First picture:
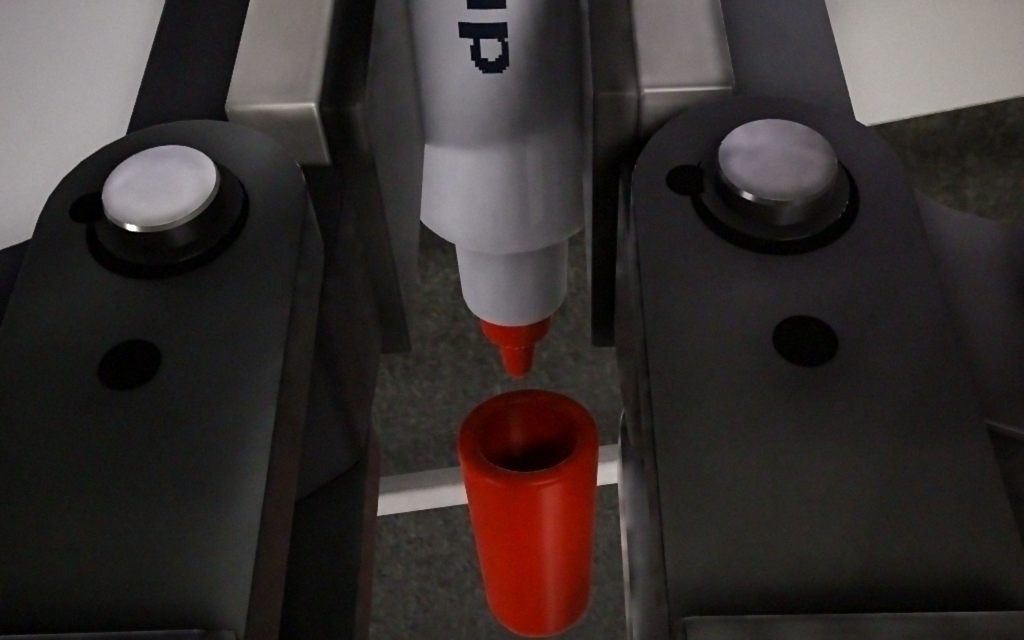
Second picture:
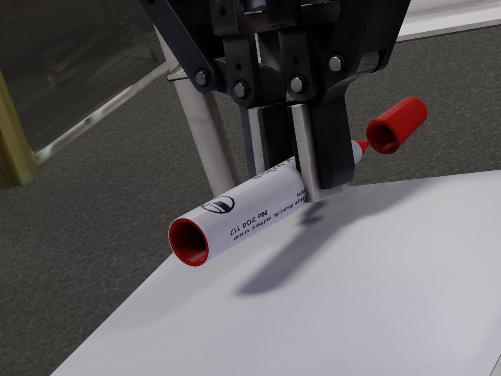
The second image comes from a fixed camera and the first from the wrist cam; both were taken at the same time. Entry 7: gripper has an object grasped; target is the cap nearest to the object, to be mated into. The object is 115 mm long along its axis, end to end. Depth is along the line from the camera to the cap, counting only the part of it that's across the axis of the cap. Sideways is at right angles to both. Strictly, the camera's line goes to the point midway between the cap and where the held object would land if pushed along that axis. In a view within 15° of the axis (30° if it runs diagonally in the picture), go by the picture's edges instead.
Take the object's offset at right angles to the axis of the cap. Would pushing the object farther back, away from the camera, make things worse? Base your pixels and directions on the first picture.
No
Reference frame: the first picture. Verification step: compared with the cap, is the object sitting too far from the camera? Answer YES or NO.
NO
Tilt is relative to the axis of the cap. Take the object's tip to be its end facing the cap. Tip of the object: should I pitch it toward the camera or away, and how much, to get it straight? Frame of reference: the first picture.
Toward, 7.3°
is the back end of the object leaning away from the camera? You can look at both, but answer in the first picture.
no
